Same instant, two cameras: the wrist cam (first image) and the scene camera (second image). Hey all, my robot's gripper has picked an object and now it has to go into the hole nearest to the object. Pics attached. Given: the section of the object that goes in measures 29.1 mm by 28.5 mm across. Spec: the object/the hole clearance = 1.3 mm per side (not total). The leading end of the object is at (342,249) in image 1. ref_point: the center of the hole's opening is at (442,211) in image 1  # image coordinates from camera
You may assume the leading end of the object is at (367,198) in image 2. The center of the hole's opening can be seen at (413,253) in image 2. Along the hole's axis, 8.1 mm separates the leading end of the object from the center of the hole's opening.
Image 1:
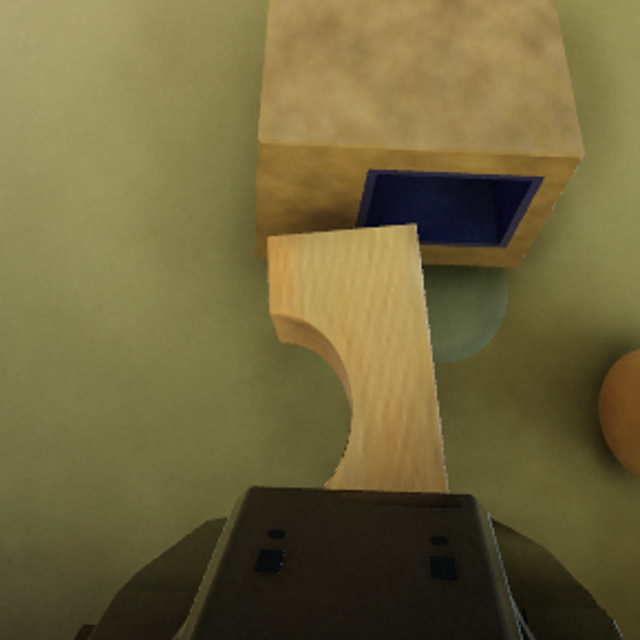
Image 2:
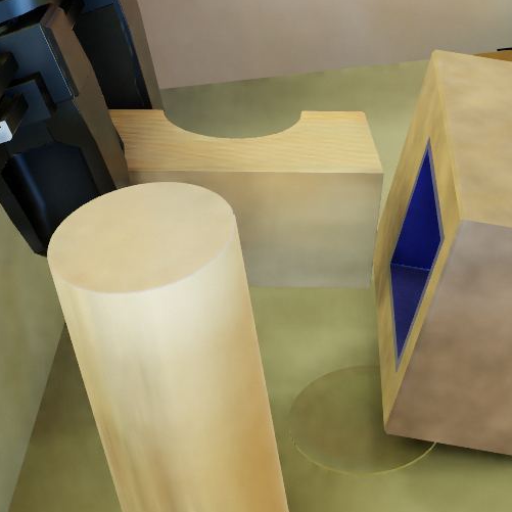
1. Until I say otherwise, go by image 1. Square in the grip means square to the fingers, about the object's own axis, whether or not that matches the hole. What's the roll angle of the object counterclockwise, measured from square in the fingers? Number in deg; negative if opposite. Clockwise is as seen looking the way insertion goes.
-1
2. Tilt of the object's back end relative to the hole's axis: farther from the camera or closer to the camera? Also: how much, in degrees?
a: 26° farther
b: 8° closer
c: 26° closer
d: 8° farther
d
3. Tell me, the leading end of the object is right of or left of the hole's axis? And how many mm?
Left, 21.2 mm
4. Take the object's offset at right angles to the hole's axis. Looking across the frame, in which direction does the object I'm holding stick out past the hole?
To the left.
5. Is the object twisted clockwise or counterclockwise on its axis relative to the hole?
Counterclockwise
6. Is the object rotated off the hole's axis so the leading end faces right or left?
Left
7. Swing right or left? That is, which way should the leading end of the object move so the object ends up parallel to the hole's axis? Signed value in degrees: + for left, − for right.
-4
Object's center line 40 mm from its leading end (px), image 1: (360,474)
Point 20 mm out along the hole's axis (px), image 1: (449,307)
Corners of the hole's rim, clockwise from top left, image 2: (427,148), (440,240), (398,360), (390,264)
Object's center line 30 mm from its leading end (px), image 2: (230,197)
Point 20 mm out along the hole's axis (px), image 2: (316,237)
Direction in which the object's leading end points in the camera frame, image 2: [1.00, 0.01, -0.03]
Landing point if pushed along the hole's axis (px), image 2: (403,204)
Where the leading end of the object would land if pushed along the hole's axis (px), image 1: (343,213)
